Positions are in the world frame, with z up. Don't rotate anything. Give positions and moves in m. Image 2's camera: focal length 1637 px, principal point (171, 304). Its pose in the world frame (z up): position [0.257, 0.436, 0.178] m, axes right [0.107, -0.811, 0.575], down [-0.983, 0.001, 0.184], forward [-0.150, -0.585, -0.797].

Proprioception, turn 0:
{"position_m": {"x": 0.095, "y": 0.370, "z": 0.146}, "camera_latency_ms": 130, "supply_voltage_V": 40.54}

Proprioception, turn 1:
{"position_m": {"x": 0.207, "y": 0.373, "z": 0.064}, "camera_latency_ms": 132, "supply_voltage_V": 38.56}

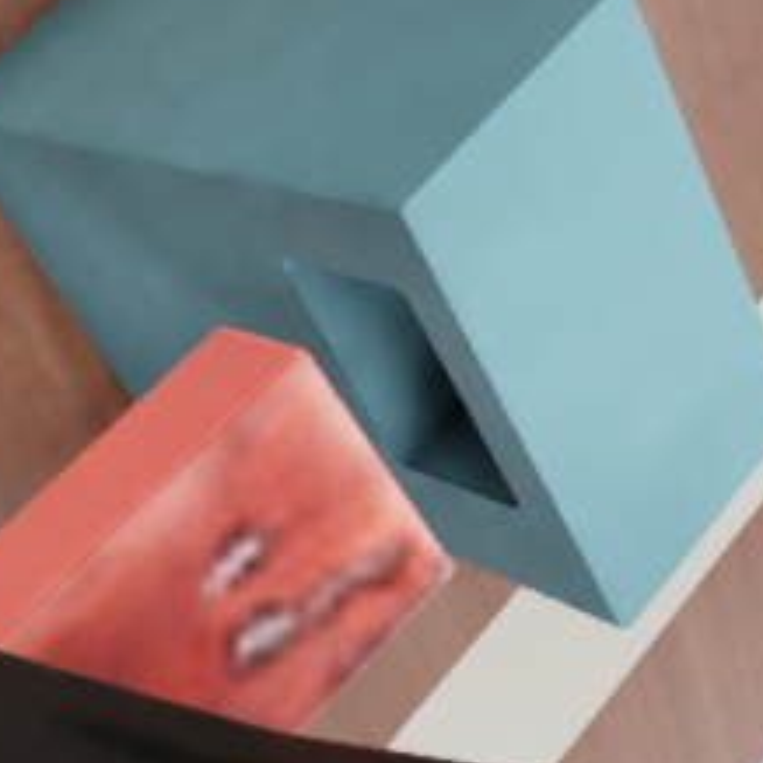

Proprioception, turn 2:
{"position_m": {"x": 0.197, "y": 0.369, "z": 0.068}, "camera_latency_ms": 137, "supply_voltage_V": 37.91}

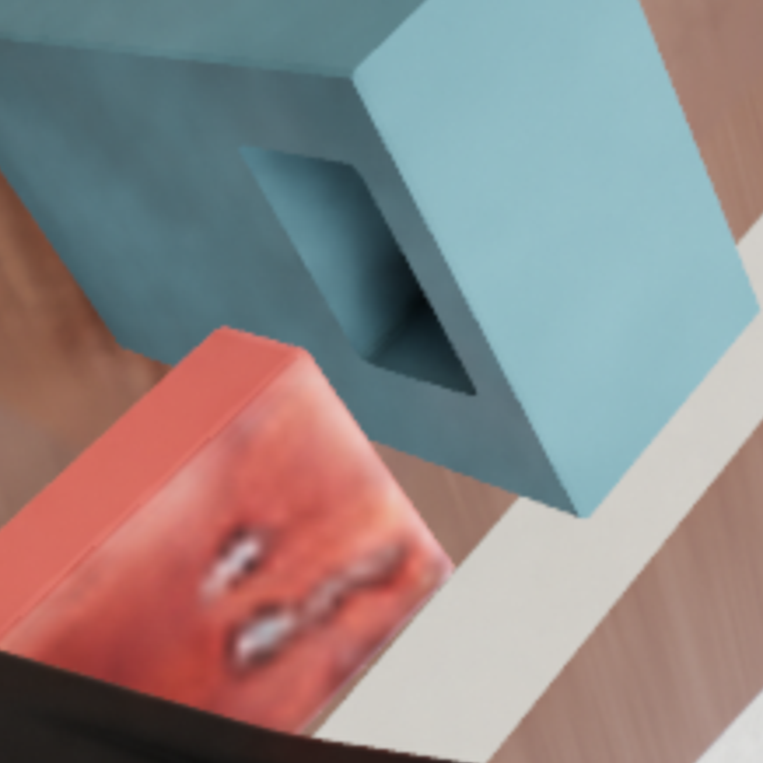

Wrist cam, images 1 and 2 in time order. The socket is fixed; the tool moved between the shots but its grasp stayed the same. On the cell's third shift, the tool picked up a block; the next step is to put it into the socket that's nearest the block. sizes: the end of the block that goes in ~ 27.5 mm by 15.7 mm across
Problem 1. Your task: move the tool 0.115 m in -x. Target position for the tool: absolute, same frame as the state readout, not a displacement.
{"x": 0.082, "y": 0.369, "z": 0.068}
